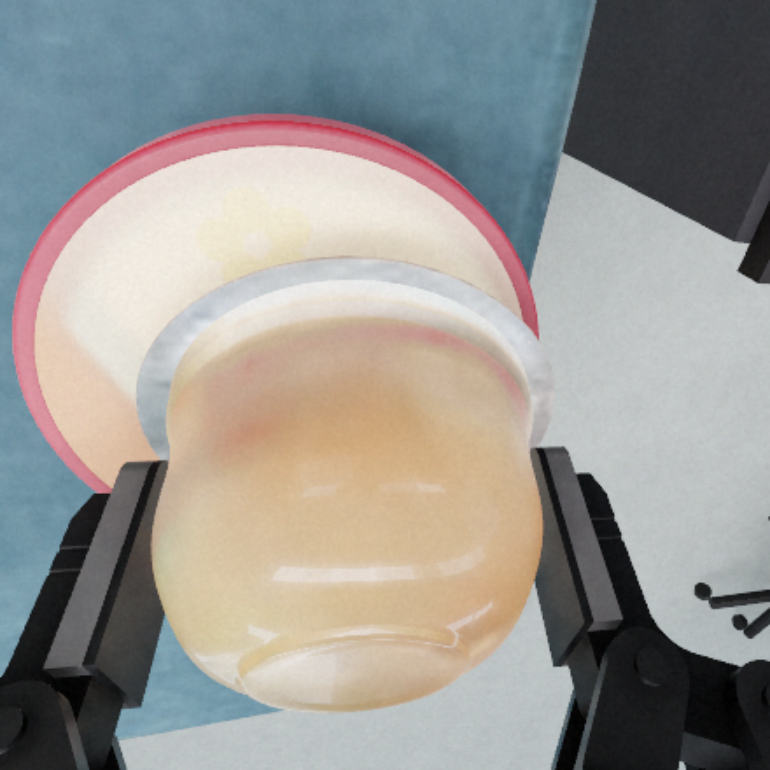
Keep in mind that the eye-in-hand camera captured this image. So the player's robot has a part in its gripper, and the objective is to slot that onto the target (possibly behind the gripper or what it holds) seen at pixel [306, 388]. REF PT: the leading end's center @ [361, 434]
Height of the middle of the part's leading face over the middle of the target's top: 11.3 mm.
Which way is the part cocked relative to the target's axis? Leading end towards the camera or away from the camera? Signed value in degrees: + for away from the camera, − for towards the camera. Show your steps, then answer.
If it were straight, the part would be seen about 40° from end-on
It's seen about 50° from end-on
Its back end leans 50 - 40 = 10° away from the camera, so its leading end points towards the camera
So: -10

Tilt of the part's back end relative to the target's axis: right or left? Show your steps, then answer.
Leading end at [361, 434]
50 mm back along its center line: [360, 664]
If it were straight, that would be at [386, 634]
The difference has a component of 25.8 px left
At about 6.23 px/mm, that's 25.8 / 6.23 = 4.1 mm
Its back end leans asin(4.1 / 50) = 5° that way, so its leading end points right
So: left

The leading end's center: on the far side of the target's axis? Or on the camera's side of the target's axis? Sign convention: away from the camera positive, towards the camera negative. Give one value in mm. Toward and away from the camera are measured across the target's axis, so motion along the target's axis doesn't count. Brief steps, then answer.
Leading end at [361, 434], target at [306, 388]
Gap along the axis ≈ 11.3 mm
Pushed straight on, it lands at [358, 405]
Its miss has a component of 20.6 px away from the camera
Scale that way ≈ 3.28 px/mm
Offset = 20.6 / 3.28 = 6.3 mm
So: 6.3

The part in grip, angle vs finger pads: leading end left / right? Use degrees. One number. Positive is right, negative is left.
0

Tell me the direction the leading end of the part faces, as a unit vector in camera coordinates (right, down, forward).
[-0.11, -0.68, 0.73]
